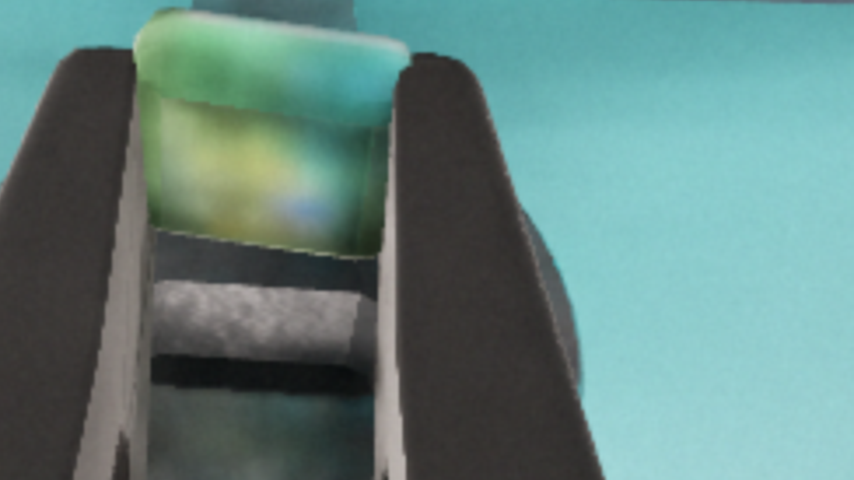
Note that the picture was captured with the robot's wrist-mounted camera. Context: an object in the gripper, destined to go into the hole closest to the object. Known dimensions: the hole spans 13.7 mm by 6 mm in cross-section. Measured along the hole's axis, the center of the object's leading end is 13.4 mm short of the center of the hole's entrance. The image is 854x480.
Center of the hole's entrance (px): (259, 338)
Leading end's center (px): (263, 218)
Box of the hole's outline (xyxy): [125, 282, 392, 397]
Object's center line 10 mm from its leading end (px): (272, 98)
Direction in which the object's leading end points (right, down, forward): [-0.02, 0.60, 0.80]
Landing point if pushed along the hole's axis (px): (248, 353)
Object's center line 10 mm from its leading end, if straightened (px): (277, 98)

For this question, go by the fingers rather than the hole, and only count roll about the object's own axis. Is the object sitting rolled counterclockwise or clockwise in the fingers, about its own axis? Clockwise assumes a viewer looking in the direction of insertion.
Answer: Clockwise

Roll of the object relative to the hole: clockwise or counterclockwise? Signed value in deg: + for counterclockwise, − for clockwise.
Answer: -6

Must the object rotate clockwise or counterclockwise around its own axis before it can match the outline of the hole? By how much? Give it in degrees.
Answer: Counterclockwise, 6°

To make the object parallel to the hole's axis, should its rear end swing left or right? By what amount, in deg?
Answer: Right, 1°

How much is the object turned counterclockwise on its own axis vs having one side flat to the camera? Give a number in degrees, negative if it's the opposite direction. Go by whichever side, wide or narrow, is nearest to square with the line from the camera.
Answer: -5

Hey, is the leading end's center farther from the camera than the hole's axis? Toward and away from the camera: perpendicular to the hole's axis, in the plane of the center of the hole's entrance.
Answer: No

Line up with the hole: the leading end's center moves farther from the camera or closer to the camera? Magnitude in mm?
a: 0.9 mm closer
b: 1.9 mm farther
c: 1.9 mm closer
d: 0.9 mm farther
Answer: d
